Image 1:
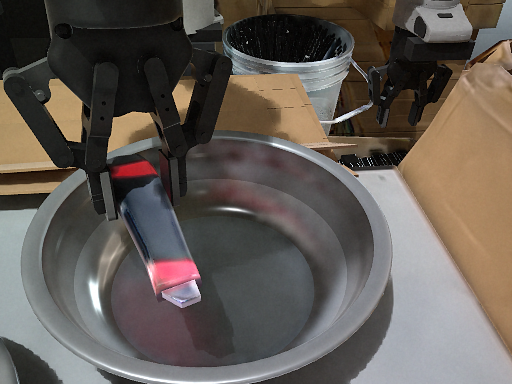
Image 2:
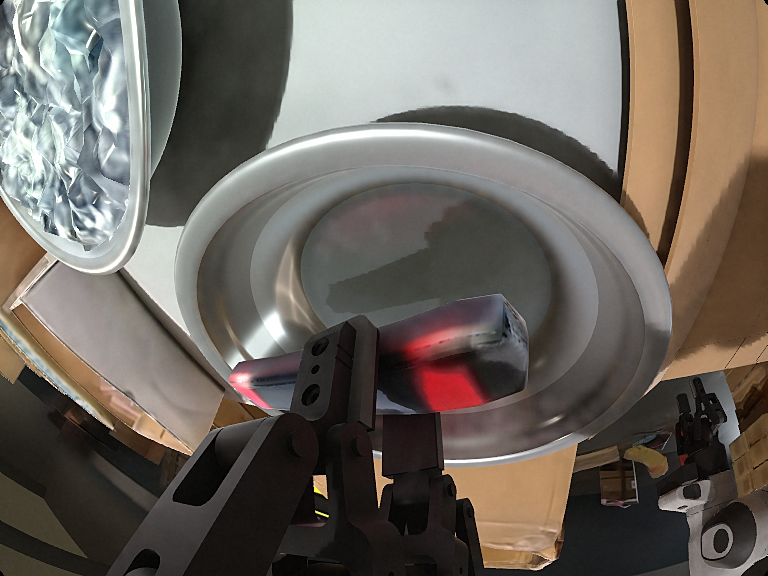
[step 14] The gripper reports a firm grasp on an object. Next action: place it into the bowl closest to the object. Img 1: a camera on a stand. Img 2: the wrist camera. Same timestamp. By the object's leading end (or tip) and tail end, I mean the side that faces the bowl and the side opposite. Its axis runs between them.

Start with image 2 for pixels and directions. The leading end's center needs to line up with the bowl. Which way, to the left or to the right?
Right
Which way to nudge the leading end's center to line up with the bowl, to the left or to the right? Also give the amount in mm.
Right, 24.2 mm
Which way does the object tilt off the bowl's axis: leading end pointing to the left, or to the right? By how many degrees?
Right, 1.3°
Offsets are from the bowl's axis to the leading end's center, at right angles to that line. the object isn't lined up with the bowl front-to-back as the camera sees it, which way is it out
forward, toward the camera
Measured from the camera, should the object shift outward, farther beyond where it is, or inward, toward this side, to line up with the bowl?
Outward
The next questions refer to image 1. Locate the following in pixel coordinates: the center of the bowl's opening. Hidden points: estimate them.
x=212, y=218
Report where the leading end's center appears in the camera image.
x=152, y=224
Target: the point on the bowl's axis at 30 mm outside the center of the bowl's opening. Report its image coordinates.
x=210, y=186
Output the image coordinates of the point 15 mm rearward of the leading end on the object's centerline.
x=149, y=208
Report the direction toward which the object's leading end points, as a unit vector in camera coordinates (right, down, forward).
[-0.02, 0.78, 0.63]
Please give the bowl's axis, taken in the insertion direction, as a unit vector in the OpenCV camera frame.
[-0.03, 0.79, 0.61]
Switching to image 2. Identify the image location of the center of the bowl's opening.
x=405, y=396
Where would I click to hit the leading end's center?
x=358, y=361
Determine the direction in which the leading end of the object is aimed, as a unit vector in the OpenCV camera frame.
[0.22, -0.68, 0.70]
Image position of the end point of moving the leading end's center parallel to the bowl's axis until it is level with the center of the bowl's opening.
x=363, y=346
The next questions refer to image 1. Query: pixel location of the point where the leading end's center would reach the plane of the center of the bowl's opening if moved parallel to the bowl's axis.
x=153, y=232
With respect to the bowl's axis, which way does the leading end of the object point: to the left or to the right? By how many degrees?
Right, 0.6°
